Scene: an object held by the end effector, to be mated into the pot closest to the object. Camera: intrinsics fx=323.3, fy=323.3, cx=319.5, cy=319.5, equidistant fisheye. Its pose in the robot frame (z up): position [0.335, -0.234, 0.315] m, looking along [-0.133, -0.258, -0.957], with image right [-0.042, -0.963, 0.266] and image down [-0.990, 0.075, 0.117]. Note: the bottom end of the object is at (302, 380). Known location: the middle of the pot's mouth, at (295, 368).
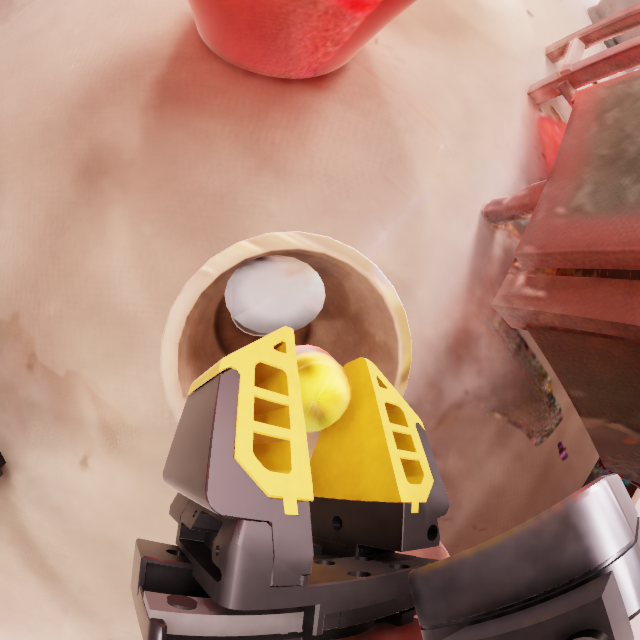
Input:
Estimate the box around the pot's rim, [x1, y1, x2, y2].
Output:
[177, 248, 399, 468]
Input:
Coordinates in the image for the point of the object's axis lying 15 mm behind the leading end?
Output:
(313, 397)
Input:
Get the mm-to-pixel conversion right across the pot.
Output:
2.1
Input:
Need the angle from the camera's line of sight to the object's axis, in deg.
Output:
30°
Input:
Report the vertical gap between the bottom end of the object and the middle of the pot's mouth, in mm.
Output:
23.3 mm
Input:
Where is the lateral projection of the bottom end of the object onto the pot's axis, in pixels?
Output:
(306, 383)
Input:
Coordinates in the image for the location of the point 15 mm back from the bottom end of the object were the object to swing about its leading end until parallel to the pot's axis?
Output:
(310, 392)
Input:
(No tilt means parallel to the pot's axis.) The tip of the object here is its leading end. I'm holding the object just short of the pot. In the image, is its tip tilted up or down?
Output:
Up
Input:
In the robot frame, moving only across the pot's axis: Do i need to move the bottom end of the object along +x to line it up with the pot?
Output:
No
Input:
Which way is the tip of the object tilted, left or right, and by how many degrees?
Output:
Left, 4 degrees
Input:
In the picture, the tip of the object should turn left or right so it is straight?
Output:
right
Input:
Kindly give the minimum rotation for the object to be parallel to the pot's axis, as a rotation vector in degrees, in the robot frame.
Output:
[-3, 8, 0]
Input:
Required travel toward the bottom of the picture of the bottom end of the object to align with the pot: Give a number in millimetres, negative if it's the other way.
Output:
1.2
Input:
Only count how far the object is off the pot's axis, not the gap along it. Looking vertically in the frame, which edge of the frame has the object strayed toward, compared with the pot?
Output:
The top edge
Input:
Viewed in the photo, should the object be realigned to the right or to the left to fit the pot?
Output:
Right
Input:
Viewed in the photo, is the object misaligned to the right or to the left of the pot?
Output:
Left
